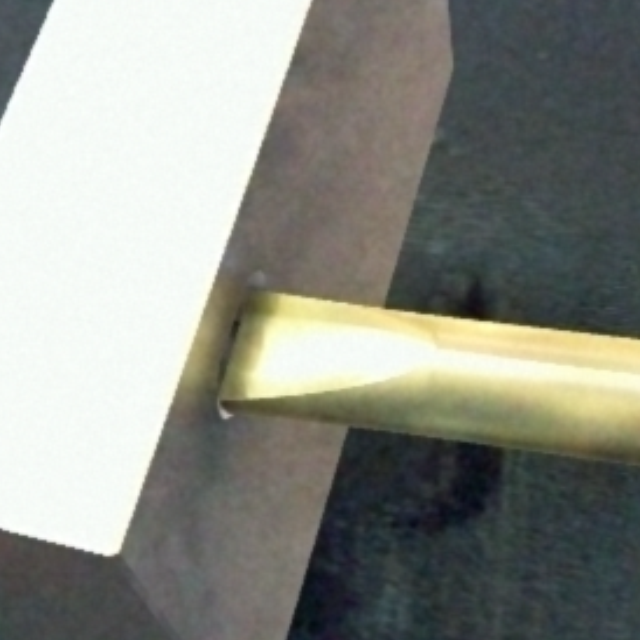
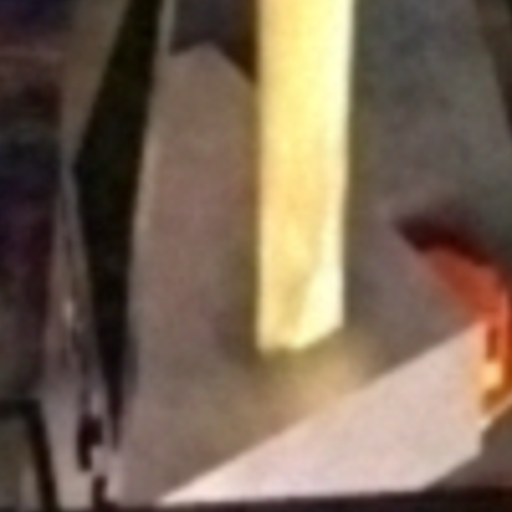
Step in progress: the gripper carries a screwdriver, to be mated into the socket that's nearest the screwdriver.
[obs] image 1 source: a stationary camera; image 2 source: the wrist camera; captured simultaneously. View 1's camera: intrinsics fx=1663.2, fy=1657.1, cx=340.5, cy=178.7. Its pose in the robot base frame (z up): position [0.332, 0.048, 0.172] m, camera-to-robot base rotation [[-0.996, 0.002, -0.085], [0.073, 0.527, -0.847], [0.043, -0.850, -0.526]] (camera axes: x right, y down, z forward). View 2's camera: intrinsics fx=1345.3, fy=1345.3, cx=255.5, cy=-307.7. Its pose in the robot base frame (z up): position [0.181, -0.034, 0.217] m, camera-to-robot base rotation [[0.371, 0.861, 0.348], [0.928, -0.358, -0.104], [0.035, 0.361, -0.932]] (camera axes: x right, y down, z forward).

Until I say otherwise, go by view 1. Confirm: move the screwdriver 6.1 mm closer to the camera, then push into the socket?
No. That move goes the wrong way. Swing the screwdriver's back end 4.8° down in the image and 4.6° farther from the camera, pivoting on its leading end. Move the screwdriver 6.1 mm farther from the camera. Then push it straight in.

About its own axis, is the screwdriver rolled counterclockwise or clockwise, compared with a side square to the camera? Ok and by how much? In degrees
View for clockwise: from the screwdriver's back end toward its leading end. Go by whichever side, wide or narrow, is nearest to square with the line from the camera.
Clockwise, 23.6°
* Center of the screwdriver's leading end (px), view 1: (236,350)
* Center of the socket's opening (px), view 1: (243,344)
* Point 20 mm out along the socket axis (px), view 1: (435,386)
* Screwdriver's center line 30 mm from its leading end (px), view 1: (541,389)
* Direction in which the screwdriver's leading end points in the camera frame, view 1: [-0.95, -0.09, 0.29]
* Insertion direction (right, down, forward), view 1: [-0.96, -0.19, 0.22]
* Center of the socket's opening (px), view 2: (263,326)
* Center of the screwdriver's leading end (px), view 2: (300,338)
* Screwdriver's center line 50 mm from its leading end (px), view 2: (304,71)
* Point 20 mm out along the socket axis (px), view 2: (260,216)
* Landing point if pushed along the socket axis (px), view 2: (300,343)
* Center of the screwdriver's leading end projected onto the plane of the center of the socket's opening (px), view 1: (225,348)

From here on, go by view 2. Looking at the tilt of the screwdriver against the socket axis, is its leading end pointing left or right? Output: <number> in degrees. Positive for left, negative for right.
0.8
